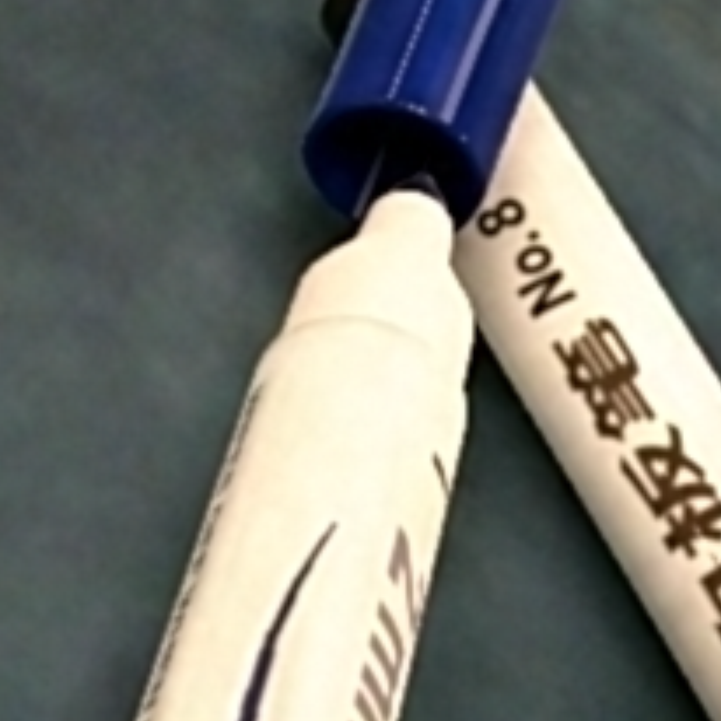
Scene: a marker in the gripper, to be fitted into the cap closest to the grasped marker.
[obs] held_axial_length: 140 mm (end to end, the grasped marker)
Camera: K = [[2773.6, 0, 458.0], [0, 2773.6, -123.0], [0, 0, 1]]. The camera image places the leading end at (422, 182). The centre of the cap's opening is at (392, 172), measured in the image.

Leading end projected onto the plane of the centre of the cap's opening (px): (430, 159)
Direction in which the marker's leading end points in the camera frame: [0.15, -0.47, 0.87]

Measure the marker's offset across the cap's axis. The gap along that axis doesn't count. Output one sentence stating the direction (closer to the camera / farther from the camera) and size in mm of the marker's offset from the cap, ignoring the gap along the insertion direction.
The marker is 2.9 mm closer to the camera.

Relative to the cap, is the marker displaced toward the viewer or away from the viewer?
Toward the viewer
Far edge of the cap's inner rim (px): (372, 225)
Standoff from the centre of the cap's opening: 2.5 mm

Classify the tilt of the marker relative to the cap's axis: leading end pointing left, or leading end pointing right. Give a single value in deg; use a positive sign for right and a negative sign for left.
-3
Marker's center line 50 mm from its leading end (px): (288, 650)

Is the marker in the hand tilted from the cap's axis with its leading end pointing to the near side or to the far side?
Far side

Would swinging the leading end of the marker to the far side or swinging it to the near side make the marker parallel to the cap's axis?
Near side
